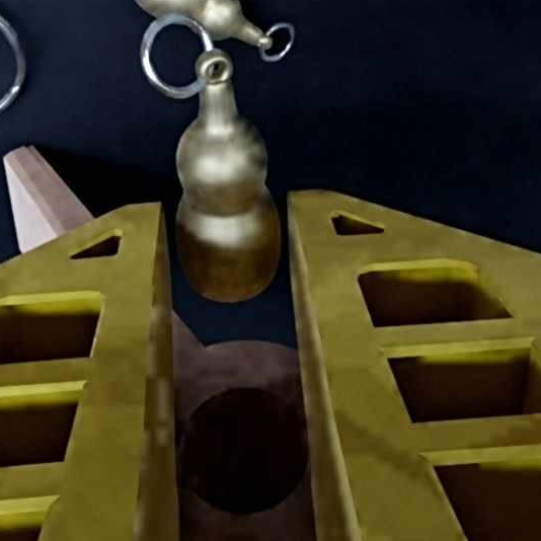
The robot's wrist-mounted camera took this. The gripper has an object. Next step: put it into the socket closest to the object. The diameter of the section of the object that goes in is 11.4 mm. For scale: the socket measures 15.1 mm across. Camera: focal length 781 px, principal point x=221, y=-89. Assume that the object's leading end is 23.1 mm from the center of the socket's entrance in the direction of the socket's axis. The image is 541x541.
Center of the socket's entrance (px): x=243, y=445
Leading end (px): x=231, y=271
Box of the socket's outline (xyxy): [179, 387, 308, 513]
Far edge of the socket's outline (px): x=239, y=387
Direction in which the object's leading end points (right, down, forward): [0.07, 0.95, 0.30]
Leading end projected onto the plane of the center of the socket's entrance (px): x=242, y=424
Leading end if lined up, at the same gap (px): x=232, y=289
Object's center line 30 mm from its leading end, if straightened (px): x=213, y=27

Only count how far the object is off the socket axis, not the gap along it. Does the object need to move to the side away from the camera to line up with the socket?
No

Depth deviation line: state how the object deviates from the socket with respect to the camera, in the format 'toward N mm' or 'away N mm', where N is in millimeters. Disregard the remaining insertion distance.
away 2.6 mm

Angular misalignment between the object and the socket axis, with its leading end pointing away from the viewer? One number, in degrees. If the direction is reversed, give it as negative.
-0.9

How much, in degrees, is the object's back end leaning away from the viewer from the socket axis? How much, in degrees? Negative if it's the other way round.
0.9

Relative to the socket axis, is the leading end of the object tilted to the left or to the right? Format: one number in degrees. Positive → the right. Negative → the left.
0.6
